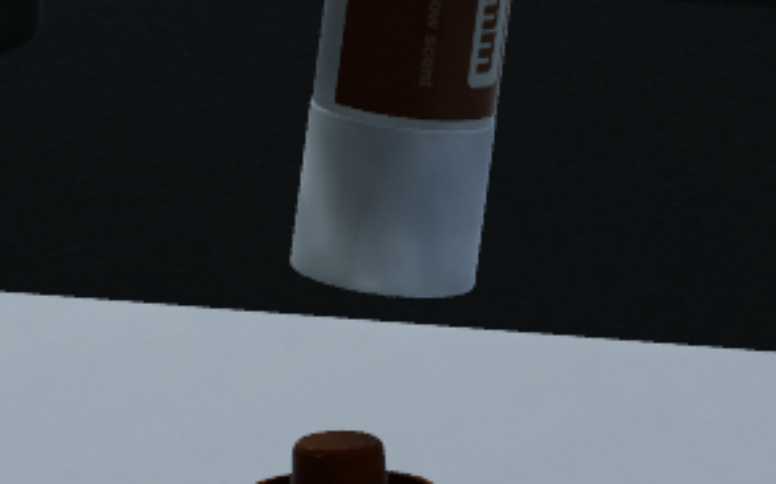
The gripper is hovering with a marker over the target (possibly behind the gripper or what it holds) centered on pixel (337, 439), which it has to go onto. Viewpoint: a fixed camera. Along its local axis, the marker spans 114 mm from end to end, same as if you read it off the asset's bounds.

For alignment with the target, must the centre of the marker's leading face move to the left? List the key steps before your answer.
Bottom at [381, 275], target at [337, 439]
Gap along the axis ≈ 15.6 mm
Pushed straight on, it lands at [386, 433]
Its miss has a component of 49.0 px to the right
Scale that way ≈ 10.43 px/mm
Offset = 49.0 / 10.43 = 4.7 mm
Answer: Yes
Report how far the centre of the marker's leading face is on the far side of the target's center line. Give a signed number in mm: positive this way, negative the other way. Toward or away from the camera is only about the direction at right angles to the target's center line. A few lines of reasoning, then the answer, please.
Bottom at [381, 275], target at [337, 439]
Gap along the axis ≈ 15.6 mm
Pushed straight on, it lands at [386, 433]
Its miss has a component of 4.4 px further from the camera
Scale that way ≈ 2.52 px/mm
Offset = 4.4 / 2.52 = 1.7 mm
Answer: 1.7
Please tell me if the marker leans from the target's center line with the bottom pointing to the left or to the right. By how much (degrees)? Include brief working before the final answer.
Bottom at [381, 275]
20 mm back along its center line: [408, 72]
If it were straight, that would be at [375, 71]
The difference has a component of 32.6 px to the right
At about 10.52 px/mm, that's 32.6 / 10.52 = 3.1 mm
Its top leans asin(3.1 / 20) = 9° that way, so its bottom points to the left
Answer: Left, 9 degrees
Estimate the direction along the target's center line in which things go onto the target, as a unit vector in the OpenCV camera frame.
[0.04, 0.97, 0.25]
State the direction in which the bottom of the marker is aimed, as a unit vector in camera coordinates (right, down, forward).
[-0.11, 0.96, 0.24]
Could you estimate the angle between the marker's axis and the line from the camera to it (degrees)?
78 degrees
